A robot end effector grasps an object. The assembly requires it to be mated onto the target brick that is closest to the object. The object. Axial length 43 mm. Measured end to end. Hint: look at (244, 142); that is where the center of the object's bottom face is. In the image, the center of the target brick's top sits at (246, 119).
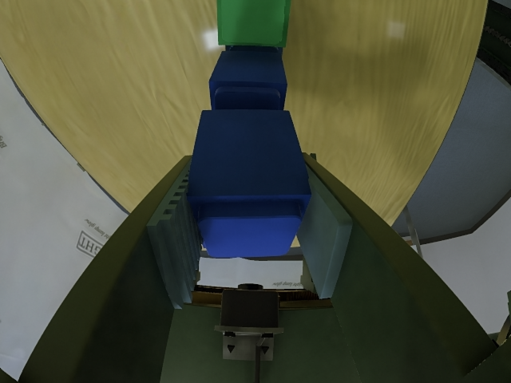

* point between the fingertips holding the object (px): (246, 184)
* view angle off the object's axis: 40°
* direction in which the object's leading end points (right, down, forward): [-0.06, -0.79, 0.60]
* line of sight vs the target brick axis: 36°
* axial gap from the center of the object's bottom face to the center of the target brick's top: 10.6 mm
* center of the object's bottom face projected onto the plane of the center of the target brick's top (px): (246, 126)
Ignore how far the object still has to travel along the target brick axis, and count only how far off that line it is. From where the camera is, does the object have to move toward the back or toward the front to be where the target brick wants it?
front
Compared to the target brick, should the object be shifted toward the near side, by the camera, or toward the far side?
Toward the near side, 4.0 mm.
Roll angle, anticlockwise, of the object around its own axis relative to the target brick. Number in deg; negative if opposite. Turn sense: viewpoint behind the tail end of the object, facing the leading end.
-1
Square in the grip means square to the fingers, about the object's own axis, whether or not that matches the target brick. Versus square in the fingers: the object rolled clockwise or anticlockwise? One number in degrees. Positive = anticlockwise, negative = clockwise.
-1
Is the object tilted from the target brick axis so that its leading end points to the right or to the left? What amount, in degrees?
4° left
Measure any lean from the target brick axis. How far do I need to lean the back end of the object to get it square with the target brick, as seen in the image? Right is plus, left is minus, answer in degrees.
-4°
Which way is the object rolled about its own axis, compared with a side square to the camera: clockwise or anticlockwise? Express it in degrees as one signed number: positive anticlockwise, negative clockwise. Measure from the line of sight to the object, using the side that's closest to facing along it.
-3
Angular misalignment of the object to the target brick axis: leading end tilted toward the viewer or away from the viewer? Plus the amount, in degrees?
2° away
